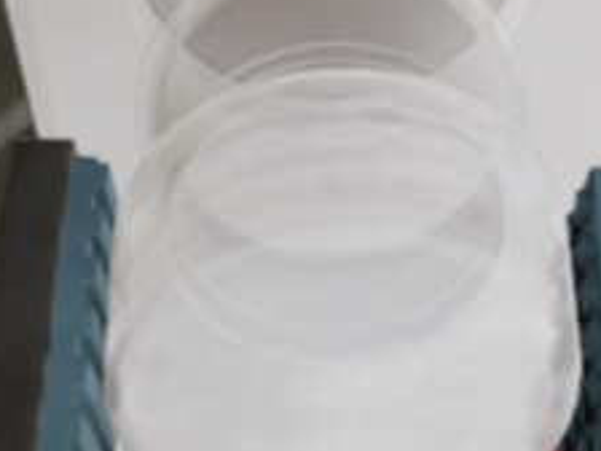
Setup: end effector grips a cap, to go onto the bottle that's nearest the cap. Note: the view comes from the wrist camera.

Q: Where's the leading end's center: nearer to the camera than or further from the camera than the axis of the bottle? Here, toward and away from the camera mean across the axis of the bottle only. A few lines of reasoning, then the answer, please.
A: Leading end at (342, 240), bottle at (337, 211)
Gap along the axis ≈ 3.7 mm
Pushed straight on, it lands at (341, 216)
Its miss has a component of 5.2 px further from the camera
Scale that way ≈ 8.32 px/mm
Offset = 5.2 / 8.32 = 0.6 mm
So: Further
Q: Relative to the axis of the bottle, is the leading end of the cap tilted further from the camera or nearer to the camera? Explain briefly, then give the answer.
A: Leading end at (342, 240)
20 mm back along its center line: (346, 406)
If it were straight, that would be at (344, 390)
The difference has a component of 16.0 px further from the camera
At about 8.93 px/mm, that's 16.0 / 8.93 = 1.8 mm
Its tail end leans asin(1.8 / 20) = 5° that way, so its leading end points nearer to the camera
So: Nearer
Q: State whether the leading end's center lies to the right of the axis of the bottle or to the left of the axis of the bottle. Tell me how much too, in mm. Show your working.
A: Leading end at (342, 240), bottle at (337, 211)
Gap along the axis ≈ 3.7 mm
Pushed straight on, it lands at (341, 216)
Its miss has a component of 4.1 px to the right
Scale that way ≈ 10.37 px/mm
Offset = 4.1 / 10.37 = 0.4 mm
So: Right, 0.4 mm
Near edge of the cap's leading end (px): (339, 59)
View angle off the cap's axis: 43°
